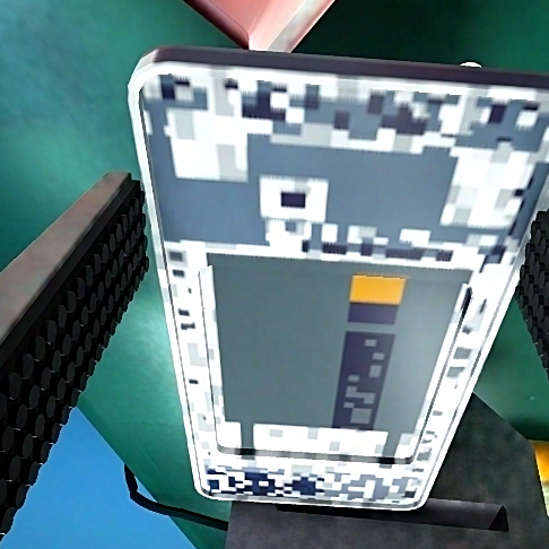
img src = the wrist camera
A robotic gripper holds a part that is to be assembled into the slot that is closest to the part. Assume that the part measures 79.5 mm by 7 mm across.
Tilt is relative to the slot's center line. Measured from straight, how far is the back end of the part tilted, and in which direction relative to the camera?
4°, toward the camera

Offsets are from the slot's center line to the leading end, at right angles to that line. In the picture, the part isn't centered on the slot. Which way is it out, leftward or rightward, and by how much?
Leftward, 29.2 mm

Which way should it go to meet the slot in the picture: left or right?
Right

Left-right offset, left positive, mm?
29.2 mm
